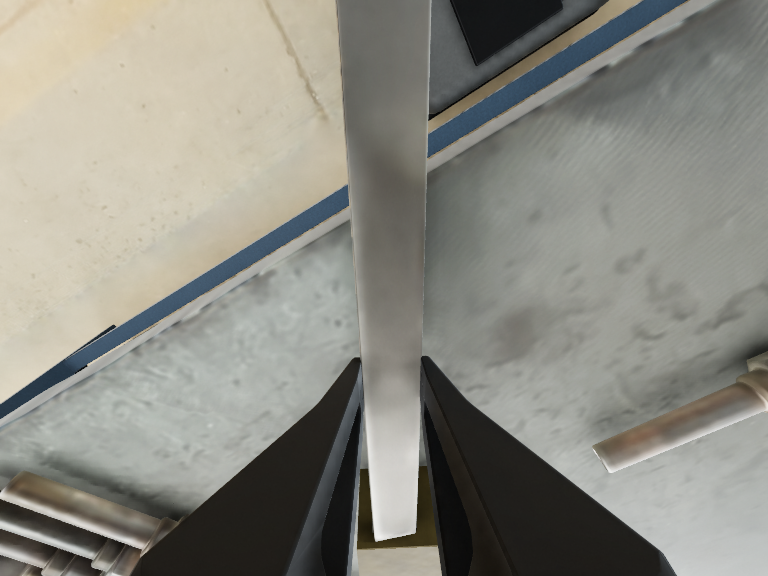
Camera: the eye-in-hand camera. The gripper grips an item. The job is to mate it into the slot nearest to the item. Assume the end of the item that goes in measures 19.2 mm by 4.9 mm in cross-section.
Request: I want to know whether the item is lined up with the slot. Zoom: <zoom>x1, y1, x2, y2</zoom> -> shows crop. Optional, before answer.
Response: <zoom>330, 426, 480, 576</zoom>
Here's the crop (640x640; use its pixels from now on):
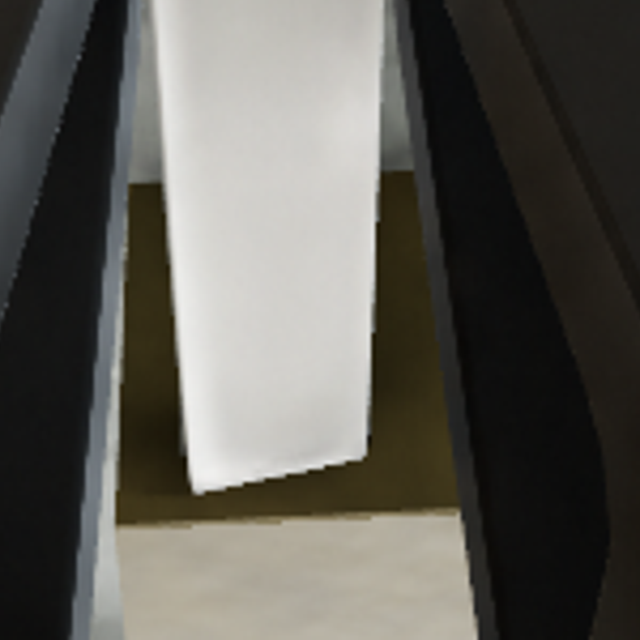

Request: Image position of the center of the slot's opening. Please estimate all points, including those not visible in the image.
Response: (274, 418)

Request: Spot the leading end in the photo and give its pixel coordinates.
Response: (275, 453)

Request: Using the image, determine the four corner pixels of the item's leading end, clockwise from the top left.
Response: (185, 446), (355, 411), (367, 460), (191, 497)

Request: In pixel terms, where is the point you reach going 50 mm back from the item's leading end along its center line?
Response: (267, 131)

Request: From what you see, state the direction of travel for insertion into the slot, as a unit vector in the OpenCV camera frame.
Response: [0.02, 0.91, 0.42]

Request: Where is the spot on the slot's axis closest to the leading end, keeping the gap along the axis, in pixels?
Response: (274, 418)

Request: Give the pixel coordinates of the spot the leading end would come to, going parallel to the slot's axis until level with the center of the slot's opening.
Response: (275, 453)

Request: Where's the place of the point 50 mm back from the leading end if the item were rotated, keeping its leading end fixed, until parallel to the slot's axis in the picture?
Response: (270, 134)

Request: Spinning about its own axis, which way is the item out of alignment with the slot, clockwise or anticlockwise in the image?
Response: It's out anticlockwise.

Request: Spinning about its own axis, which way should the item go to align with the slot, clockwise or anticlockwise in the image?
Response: It should go clockwise.

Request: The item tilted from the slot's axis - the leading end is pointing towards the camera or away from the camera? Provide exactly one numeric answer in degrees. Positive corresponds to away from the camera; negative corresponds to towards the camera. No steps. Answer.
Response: 0

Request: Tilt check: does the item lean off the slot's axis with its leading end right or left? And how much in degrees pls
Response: 0°

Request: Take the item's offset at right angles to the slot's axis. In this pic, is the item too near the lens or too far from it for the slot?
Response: Too near

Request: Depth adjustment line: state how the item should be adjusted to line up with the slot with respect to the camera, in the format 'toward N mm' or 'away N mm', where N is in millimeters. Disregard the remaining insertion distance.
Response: away 3.5 mm
